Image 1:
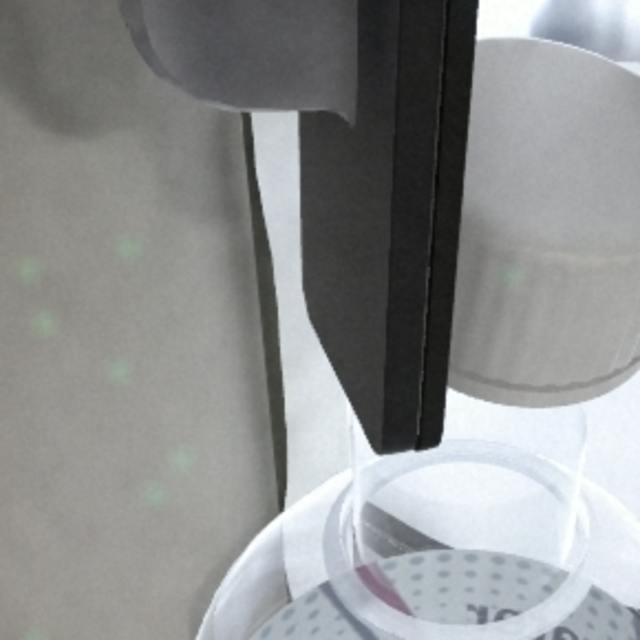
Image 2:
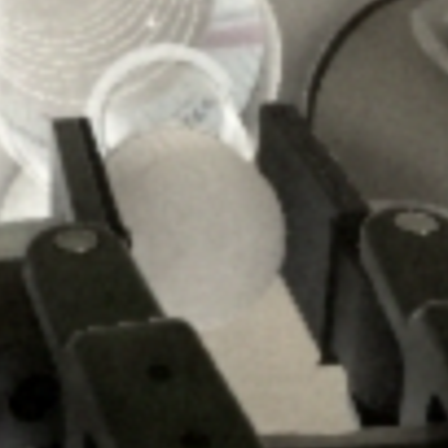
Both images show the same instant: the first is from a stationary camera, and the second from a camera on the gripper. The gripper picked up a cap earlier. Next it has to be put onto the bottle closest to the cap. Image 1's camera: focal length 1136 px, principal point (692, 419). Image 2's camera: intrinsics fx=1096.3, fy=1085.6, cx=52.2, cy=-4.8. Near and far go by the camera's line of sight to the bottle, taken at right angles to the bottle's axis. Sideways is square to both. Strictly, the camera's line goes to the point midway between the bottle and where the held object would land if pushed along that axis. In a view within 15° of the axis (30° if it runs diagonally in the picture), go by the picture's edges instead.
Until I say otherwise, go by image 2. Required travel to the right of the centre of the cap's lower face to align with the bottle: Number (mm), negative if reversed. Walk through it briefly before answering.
Leading end at (169, 208), bottle at (184, 156)
Gap along the axis ≈ 11.9 mm
Pushed straight on, it lands at (153, 177)
Its miss has a component of 37.3 px to the left
Scale that way ≈ 5.96 px/mm
Offset = 37.3 / 5.96 = 6.3 mm
Final answer: 6.3

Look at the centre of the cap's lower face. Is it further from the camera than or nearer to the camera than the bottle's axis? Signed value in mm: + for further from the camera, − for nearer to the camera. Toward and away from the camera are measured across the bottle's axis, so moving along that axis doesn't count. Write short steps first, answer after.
Image 2: leading end at (169, 208), bottle at (184, 156)
Image 1: leading end at (517, 288), bottle at (472, 418)
Let g be the gap along the axis, d the offset away from image 2's camera, and s the offset to the right in image 2
s ≈ -6.3 mm
In image 2 it looks 5.8 mm out along the axis: 0.47 g + 0.88 d + 0.03 s = 5.8
In image 1 it looks 12.2 mm out along the axis: 0.73 g + 0.43 d - 0.54 s = 12.2
Solving: g = 11.7 mm, d = 0.5 mm
Final answer: 0.5

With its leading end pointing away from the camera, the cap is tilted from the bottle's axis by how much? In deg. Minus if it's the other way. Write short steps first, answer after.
Leading end at (169, 208)
10 mm back along its center line: (183, 226)
If it were straight, that would be at (185, 239)
The difference has a component of 11.3 px nearer to the camera
At about 5.9 px/mm, that's 11.3 / 5.9 = 1.9 mm
Its rear end leans asin(1.9 / 10) = 11° that way, so its leading end points further from the camera
Final answer: 11

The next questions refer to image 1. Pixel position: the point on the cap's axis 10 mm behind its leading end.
(536, 209)

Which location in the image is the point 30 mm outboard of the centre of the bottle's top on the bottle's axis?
(485, 138)

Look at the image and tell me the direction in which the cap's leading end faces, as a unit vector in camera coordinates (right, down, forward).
[-0.28, 0.59, 0.76]

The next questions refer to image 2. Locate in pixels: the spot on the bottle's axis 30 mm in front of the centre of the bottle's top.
(237, 242)

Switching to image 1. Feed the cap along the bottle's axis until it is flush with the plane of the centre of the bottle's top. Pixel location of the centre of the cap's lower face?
(510, 384)

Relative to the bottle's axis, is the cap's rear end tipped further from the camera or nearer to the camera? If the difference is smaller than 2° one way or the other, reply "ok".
Nearer

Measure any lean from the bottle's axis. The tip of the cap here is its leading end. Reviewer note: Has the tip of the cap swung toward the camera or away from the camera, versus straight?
The tip has swung 10° away from the camera.
